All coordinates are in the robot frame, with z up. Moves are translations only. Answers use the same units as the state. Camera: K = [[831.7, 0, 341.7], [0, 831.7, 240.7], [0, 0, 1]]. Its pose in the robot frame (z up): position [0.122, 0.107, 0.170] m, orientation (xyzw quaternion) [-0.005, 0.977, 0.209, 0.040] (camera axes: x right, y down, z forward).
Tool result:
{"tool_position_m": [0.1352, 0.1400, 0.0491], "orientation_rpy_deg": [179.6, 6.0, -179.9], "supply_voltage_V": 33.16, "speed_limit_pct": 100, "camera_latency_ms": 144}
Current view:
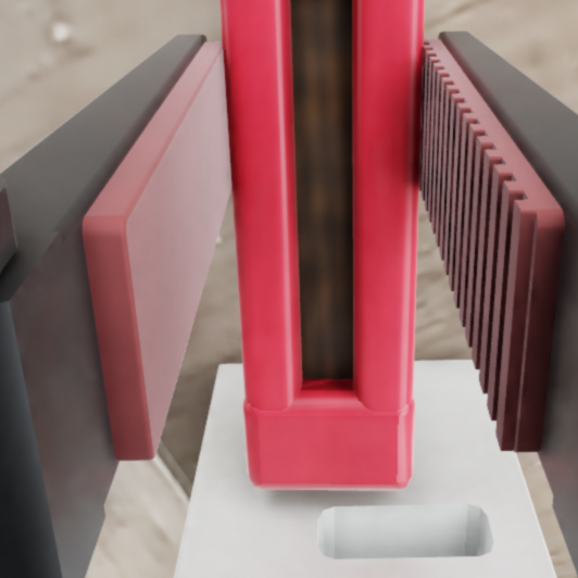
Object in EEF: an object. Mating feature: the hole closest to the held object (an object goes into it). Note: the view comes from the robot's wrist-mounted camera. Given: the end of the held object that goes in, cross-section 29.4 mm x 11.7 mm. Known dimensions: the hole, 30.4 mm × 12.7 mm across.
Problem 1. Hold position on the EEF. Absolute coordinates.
[0.1352, 0.1400, 0.0491]
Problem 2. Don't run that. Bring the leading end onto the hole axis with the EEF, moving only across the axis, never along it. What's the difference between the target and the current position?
[-0.0135, 0.0000, 0.0068]
